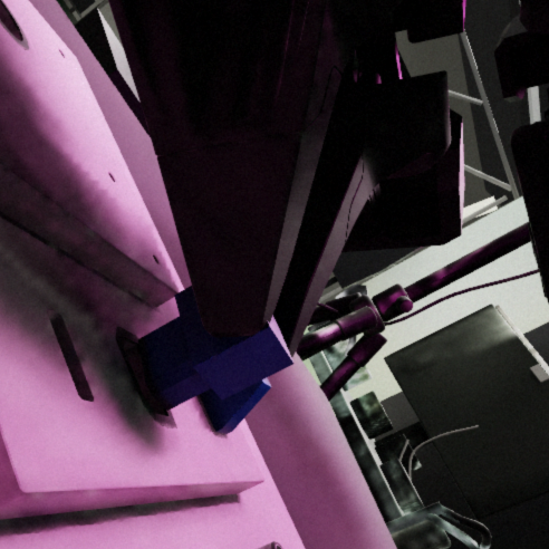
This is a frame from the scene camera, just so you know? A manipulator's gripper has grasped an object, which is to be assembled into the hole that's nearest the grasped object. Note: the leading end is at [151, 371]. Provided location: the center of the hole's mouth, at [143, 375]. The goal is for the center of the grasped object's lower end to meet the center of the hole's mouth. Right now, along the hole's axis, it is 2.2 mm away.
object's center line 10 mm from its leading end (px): [193, 348]
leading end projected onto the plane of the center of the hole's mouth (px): [142, 376]
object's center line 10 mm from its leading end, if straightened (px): [192, 348]
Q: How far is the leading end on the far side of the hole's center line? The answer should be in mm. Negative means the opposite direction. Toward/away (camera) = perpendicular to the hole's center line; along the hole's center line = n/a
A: -0.7
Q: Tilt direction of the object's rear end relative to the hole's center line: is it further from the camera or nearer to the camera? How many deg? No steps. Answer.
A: 0 degrees
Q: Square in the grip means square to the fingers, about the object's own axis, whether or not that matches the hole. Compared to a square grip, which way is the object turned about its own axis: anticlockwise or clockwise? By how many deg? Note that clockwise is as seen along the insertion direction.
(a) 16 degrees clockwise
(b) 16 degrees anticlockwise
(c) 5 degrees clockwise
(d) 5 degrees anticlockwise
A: a
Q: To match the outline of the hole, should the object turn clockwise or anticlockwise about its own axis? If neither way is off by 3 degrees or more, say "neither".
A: anticlockwise
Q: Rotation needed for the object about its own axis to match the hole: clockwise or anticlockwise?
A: anticlockwise
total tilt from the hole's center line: 1 degree
